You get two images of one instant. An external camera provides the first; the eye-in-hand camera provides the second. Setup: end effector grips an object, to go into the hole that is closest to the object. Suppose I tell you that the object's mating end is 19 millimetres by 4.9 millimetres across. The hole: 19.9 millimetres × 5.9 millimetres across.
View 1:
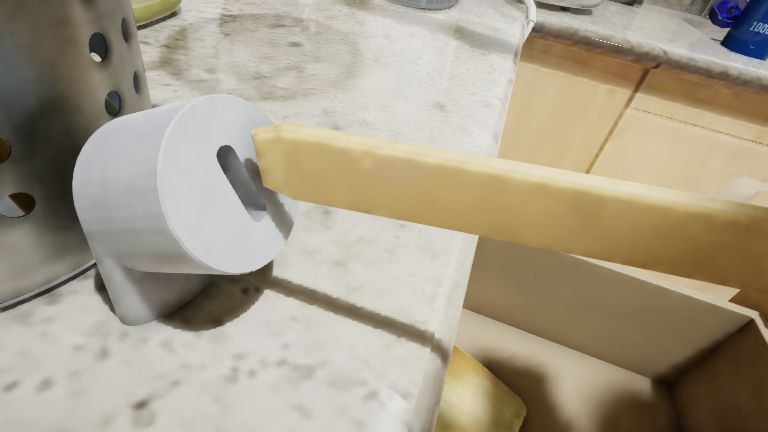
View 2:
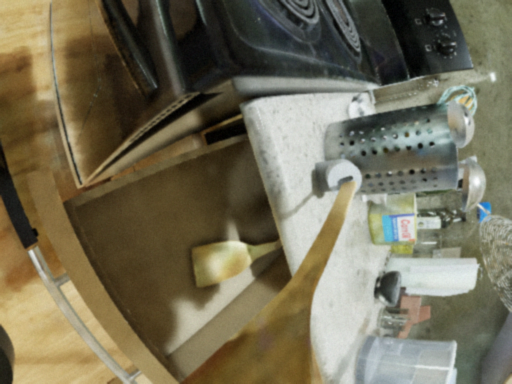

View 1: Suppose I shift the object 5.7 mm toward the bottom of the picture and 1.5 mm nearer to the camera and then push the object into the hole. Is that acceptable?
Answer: Not yet. Swing the object's back end 16° toward the top of the picture and 8° nearer to the camera, pivoting on its leading end. Then make that move, and push it straight in.
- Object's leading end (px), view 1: [258, 157]
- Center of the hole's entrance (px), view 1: [243, 185]
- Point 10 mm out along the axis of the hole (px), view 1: [277, 181]
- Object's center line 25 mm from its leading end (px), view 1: [362, 176]
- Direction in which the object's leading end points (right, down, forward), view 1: [-0.94, -0.20, 0.26]
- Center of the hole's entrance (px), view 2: [344, 180]
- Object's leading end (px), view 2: [350, 183]
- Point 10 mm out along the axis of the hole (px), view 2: [346, 182]
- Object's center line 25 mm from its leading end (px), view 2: [347, 190]
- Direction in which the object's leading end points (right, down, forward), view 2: [0.48, -0.35, 0.81]
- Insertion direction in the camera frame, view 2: [0.21, -0.27, 0.94]
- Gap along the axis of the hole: 4.7 mm
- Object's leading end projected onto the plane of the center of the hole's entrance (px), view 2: [349, 182]
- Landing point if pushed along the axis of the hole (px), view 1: [243, 159]
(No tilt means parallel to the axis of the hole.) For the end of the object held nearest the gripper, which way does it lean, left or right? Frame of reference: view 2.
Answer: left
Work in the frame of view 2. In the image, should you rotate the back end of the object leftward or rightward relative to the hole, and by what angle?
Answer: Rightward, 16°
